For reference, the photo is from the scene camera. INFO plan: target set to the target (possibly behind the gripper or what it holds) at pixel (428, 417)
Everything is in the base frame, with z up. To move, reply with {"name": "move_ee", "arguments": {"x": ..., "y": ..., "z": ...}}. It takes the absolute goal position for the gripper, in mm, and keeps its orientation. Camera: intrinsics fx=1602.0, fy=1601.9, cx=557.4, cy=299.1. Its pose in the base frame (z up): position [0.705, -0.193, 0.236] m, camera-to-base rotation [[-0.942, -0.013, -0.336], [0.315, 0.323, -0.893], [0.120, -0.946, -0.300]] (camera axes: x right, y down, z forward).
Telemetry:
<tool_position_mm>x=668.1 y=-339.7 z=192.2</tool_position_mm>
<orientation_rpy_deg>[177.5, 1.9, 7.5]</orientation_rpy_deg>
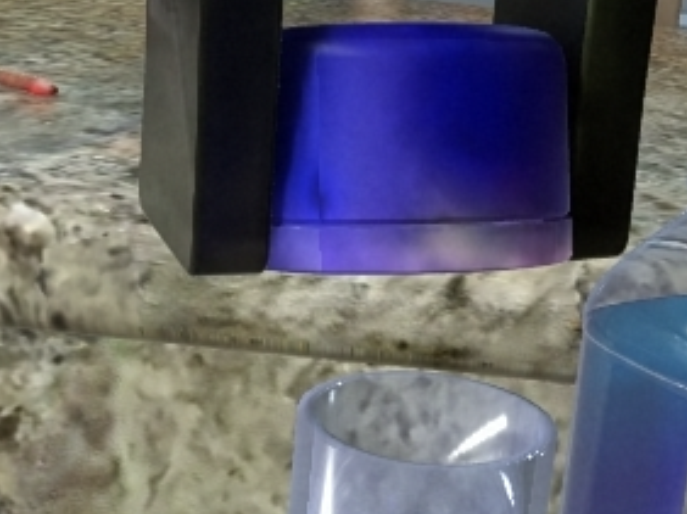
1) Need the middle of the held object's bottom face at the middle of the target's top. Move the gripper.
{"name": "move_ee", "arguments": {"x": 665.2, "y": -337.4, "z": 177.1}}
